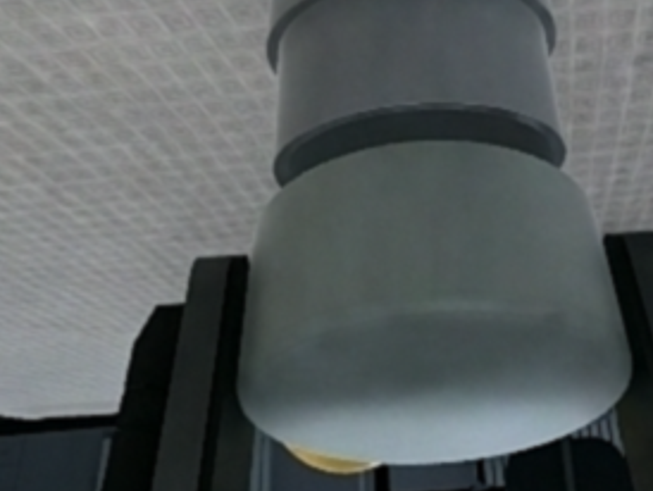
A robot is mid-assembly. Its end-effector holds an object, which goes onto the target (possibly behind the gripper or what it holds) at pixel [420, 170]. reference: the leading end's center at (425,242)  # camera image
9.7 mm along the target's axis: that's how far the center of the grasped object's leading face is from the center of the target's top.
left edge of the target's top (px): (274,180)
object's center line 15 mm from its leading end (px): (432,343)
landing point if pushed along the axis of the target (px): (421,181)
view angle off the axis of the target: 68°
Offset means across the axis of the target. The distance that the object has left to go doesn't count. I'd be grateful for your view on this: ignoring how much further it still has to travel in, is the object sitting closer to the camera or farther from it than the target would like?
farther
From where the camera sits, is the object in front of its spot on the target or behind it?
behind
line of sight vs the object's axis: 61°
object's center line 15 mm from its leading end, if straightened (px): (432,350)
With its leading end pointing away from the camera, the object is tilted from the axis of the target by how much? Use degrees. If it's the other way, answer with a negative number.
12
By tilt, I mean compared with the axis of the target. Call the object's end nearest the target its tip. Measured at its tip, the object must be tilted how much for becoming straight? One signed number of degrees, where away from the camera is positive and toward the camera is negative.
-12°
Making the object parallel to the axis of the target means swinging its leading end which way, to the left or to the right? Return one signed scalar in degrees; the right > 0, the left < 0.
0
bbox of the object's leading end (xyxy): [253, 139, 595, 320]
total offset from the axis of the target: 4.6 mm
